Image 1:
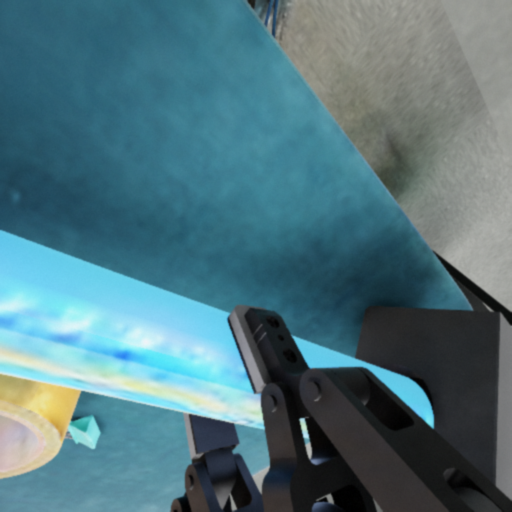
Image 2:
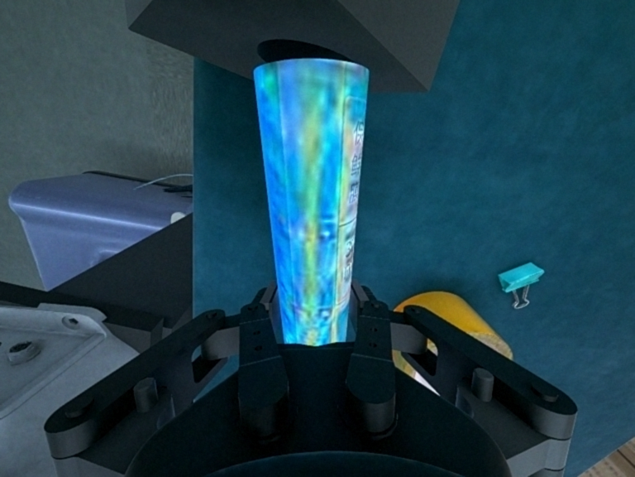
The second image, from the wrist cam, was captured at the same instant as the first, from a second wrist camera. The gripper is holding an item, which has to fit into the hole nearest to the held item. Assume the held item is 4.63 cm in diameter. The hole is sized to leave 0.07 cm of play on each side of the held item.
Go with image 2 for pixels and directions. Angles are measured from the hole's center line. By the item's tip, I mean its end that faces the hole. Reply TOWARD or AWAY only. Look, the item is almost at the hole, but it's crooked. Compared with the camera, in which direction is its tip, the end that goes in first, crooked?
TOWARD

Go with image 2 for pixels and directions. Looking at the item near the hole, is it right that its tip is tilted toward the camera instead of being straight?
Yes

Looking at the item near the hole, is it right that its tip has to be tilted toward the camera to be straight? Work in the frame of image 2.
No

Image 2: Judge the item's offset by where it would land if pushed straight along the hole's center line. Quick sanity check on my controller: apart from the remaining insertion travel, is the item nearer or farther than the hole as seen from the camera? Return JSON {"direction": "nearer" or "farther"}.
{"direction": "nearer"}

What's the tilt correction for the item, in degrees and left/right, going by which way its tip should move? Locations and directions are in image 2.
11.5° right

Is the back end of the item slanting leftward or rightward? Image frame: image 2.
It slants rightward.
